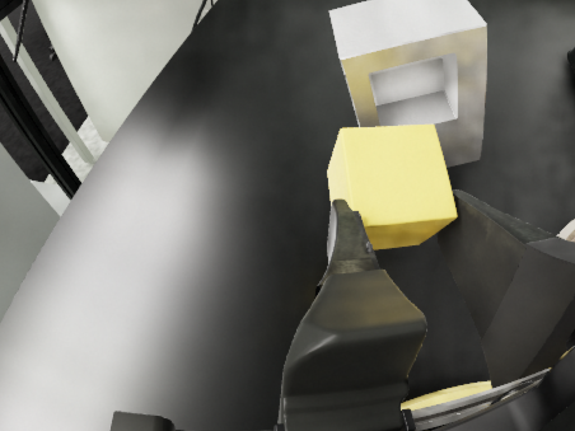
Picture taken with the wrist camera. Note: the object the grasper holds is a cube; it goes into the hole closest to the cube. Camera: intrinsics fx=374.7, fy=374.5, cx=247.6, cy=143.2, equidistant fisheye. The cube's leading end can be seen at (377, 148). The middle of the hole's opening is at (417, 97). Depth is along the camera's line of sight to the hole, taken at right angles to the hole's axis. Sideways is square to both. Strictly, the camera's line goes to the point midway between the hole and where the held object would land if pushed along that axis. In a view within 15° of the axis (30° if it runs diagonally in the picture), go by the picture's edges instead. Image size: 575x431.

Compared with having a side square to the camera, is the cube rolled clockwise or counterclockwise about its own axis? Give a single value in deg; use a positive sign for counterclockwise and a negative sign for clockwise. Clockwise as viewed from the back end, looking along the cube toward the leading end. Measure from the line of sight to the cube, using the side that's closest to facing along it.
-19.6
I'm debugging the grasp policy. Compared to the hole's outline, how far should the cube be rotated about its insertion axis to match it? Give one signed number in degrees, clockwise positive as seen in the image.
-20.0°
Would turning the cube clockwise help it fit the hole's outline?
No.
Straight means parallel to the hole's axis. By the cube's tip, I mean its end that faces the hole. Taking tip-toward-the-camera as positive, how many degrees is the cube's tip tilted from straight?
15.4 degrees
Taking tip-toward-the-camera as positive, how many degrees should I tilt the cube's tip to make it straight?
-15.4 degrees
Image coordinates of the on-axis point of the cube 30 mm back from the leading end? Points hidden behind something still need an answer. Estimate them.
(391, 226)
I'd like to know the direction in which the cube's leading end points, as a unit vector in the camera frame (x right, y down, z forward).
[-0.03, -0.88, 0.48]
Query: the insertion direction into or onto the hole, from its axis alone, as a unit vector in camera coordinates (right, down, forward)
[0.08, -0.73, 0.68]
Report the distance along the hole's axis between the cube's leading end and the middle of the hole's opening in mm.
25.6 mm
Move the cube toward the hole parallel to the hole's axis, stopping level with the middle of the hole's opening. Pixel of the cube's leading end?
(367, 103)
